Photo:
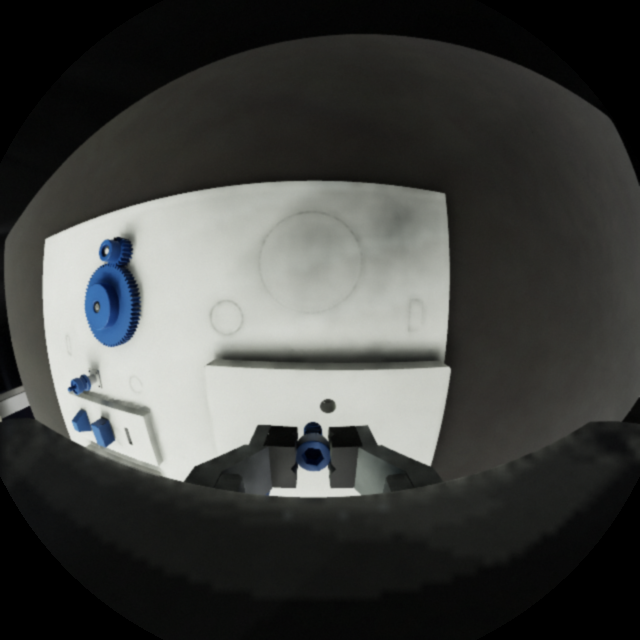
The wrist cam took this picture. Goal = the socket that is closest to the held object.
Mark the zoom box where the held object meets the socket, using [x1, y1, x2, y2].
[250, 330, 380, 460]
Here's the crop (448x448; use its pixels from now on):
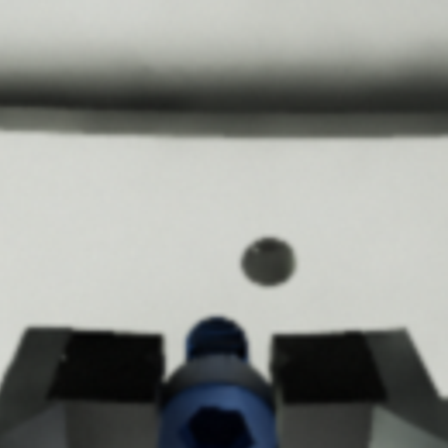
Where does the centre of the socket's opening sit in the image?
(269, 262)
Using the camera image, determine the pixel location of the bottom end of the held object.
(216, 343)
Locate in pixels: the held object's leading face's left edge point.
(185, 344)
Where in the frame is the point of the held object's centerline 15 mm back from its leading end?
(215, 387)
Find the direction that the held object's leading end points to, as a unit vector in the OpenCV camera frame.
[-0.02, 0.09, 1.00]
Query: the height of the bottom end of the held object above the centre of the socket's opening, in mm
32
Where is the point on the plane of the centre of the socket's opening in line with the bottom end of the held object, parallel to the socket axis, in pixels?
(222, 244)
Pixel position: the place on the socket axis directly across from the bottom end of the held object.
(275, 365)
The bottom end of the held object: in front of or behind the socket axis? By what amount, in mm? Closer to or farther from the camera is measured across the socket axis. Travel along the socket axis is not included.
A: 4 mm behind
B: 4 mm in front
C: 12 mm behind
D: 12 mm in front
B
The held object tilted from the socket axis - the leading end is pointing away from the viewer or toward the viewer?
away
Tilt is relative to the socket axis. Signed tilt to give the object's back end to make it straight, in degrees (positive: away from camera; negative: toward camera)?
+11.7°
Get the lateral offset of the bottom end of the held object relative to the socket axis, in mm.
9
